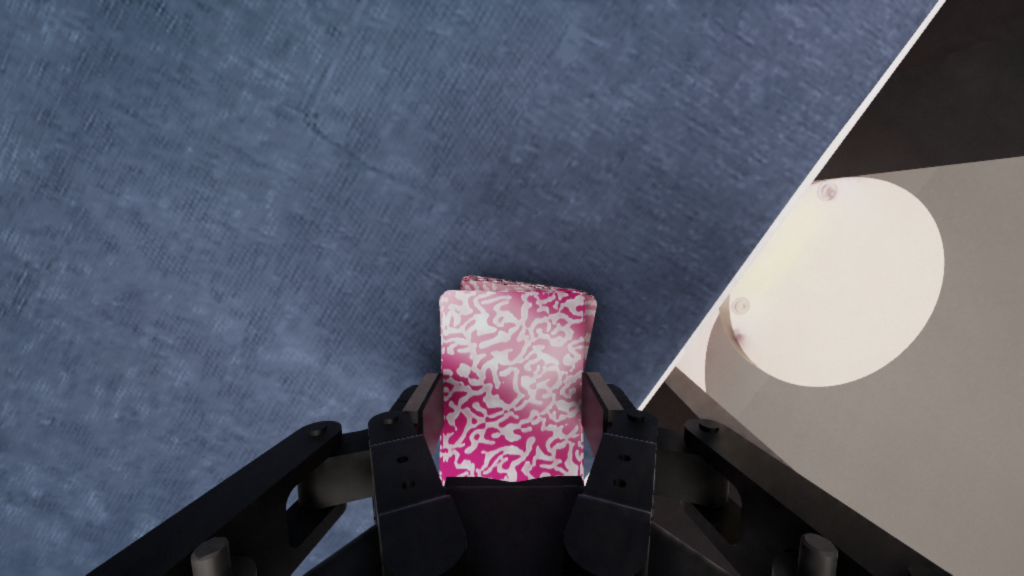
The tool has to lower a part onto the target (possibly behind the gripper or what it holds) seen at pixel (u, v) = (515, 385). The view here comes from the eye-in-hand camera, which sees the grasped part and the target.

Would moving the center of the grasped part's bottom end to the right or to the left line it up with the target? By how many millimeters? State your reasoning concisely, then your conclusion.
Leading end at (514, 392), target at (515, 385)
Gap along the axis ≈ 6.2 mm
Pushed straight on, it lands at (514, 386)
Its miss has a component of 1.0 px to the left
Scale that way ≈ 2.27 px/mm
Offset = 1.0 / 2.27 = 0.4 mm
So: 0.4 mm right
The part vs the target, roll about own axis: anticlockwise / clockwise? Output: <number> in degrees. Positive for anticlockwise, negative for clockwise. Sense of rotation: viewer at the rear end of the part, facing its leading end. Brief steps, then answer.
Across its leading end, its midline runs from (445, 394) to (583, 390)
Matched to the target, that would run from (446, 383) to (582, 402)
So it's rolled about 10° anticlockwise
So: 10
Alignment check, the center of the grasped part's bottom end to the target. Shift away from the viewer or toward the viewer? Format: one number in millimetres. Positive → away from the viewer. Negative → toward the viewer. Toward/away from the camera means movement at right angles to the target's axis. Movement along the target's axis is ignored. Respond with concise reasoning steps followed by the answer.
Leading end at (514, 392), target at (515, 385)
Gap along the axis ≈ 6.2 mm
Pushed straight on, it lands at (514, 386)
Its miss has a component of 1.2 px away from the viewer
Scale that way ≈ 2.11 px/mm
Offset = 1.2 / 2.11 = 0.6 mm
So: -0.6
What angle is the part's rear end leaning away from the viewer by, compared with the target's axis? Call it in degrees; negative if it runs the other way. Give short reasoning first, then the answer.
If it were straight, the part would be seen about 27° from end-on
It's seen about 20° from end-on
Its rear end leans 27 - 20 = 7° toward the viewer, so its leading end points away from the viewer
So: -7
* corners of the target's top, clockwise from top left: (461, 278), (599, 298), (563, 480), (438, 464)
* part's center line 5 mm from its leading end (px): (514, 397)
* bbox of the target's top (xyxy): [438, 278, 599, 480]
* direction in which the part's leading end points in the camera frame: [-0.01, -0.06, 1.00]
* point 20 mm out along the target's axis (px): (516, 408)
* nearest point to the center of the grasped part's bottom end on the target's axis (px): (515, 391)
